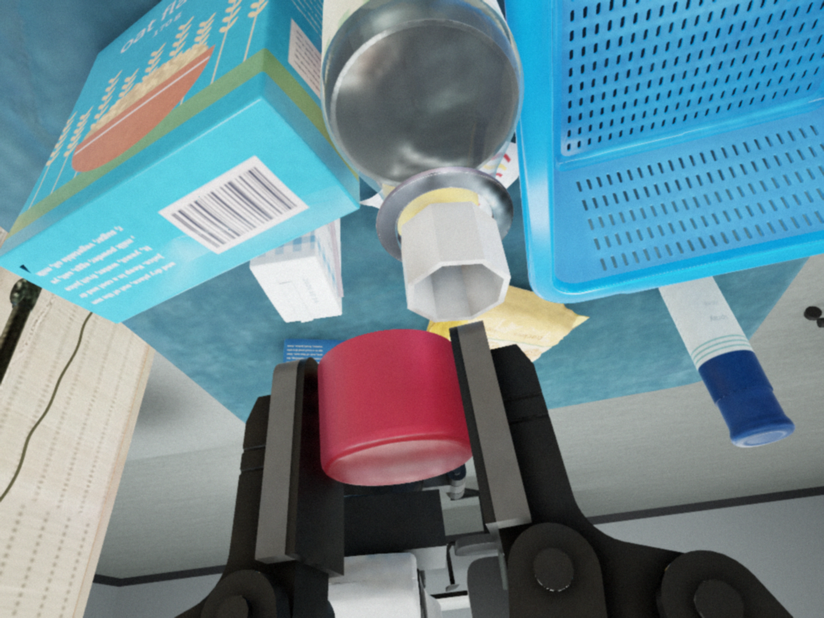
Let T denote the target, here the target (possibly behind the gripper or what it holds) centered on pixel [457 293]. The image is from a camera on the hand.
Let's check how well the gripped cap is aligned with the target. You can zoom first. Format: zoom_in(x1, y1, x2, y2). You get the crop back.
zoom_in(210, 150, 580, 520)
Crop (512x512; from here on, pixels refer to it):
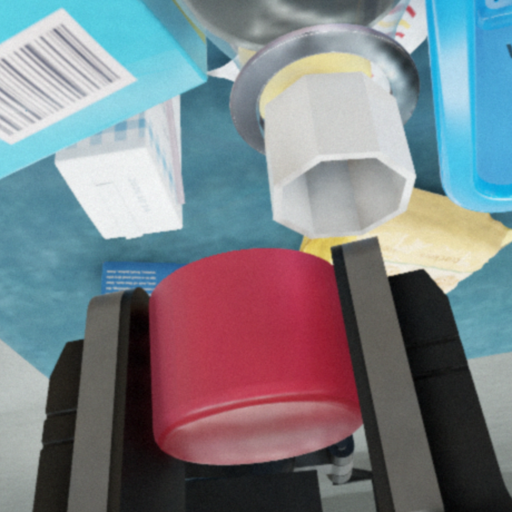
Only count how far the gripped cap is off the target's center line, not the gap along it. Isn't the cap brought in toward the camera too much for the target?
No
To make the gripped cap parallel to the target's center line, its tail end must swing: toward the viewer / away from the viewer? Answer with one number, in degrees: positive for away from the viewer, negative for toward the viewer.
-1
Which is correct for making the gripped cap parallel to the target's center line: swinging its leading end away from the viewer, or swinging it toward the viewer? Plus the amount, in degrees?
Away, 1 degree
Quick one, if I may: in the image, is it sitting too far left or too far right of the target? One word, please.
left
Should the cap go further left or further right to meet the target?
right
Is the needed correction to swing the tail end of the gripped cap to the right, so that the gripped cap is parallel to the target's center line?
No
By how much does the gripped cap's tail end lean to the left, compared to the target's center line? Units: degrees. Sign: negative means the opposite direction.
-2
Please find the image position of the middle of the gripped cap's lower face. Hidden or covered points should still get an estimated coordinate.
[247, 299]
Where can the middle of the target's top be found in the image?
[342, 198]
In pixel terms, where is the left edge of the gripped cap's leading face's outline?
[151, 315]
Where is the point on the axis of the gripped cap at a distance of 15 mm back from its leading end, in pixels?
[259, 395]
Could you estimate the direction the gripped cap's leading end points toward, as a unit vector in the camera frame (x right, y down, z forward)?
[-0.13, -0.83, 0.55]
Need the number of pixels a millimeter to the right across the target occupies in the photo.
6.2
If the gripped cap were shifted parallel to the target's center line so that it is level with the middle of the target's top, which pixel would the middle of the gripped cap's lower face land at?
[241, 216]
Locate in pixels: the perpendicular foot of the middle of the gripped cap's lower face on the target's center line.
[357, 281]
